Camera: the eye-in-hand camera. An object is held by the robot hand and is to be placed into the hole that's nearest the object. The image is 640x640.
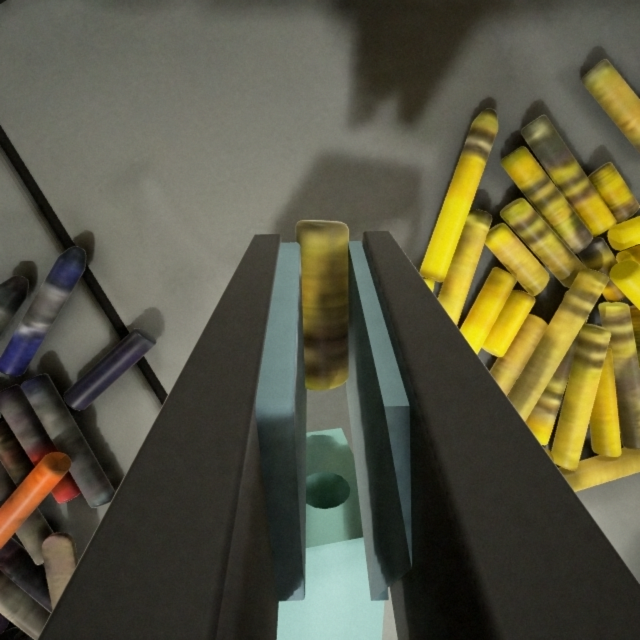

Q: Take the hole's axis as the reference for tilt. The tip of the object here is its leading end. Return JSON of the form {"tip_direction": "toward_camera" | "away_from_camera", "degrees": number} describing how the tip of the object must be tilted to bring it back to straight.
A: {"tip_direction": "away_from_camera", "degrees": 6}
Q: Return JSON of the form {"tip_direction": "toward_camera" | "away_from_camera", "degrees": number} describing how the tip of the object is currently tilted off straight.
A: {"tip_direction": "toward_camera", "degrees": 6}
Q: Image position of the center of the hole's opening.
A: (324, 489)
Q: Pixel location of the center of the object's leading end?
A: (325, 385)
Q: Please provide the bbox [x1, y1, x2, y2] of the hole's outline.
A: [298, 471, 350, 509]
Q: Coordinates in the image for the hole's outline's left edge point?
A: (298, 489)
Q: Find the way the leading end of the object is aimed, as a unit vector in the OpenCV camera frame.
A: [0.02, 0.96, 0.27]
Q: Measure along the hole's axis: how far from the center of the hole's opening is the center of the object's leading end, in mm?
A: 23 mm
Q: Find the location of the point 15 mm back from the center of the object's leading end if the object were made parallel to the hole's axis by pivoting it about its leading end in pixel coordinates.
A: (324, 302)
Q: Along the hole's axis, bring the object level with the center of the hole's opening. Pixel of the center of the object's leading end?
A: (325, 490)
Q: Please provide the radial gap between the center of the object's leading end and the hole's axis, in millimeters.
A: 0
